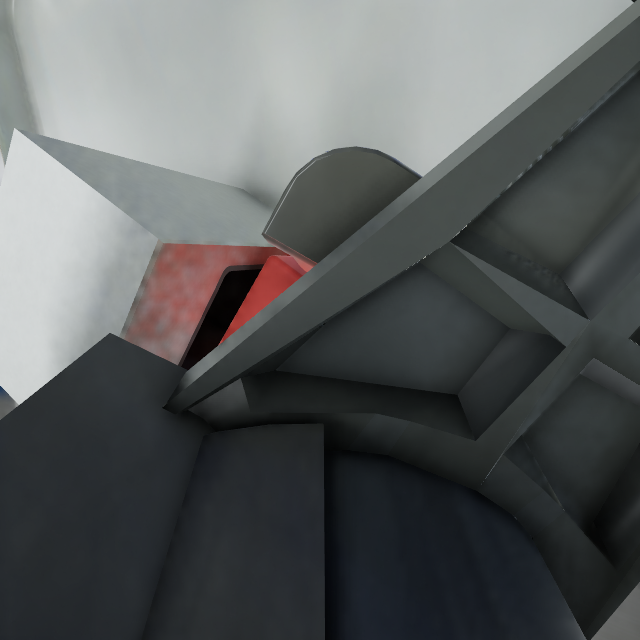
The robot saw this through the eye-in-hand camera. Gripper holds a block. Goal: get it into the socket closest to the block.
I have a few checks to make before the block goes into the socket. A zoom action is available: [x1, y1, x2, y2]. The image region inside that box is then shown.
[110, 190, 390, 470]
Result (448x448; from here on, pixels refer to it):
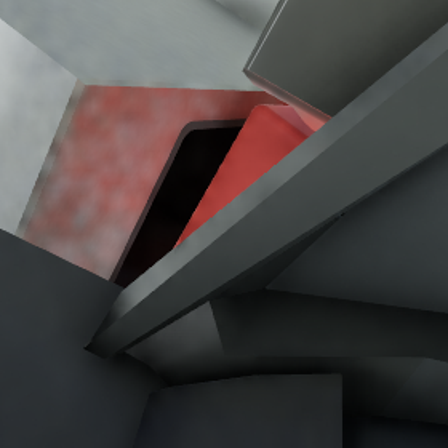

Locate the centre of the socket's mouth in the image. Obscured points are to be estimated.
[207, 204]

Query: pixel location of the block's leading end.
[254, 177]

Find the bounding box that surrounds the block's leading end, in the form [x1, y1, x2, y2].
[161, 100, 332, 264]

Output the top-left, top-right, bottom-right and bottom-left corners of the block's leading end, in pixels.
[253, 100], [332, 104], [255, 230], [161, 264]

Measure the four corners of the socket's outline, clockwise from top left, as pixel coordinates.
[187, 130], [294, 123], [221, 254], [104, 301]

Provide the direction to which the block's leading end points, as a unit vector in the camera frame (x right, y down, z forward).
[-0.78, -0.59, 0.21]

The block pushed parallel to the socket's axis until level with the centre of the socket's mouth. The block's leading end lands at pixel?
[244, 169]

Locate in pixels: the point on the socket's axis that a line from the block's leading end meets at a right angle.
[218, 212]

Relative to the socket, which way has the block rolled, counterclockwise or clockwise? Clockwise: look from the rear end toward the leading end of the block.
clockwise

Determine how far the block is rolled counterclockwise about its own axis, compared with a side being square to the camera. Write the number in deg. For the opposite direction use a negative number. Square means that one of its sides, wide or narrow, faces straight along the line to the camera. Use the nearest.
21

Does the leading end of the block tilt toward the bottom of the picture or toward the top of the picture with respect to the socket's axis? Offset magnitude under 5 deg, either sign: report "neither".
neither

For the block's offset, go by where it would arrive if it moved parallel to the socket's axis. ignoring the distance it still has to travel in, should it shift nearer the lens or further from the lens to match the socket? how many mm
nearer the lens, 3.8 mm

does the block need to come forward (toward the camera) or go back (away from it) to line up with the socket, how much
forward, 3.8 mm

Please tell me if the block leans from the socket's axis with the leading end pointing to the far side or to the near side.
near side

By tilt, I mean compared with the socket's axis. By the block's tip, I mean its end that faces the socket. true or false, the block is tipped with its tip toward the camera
true
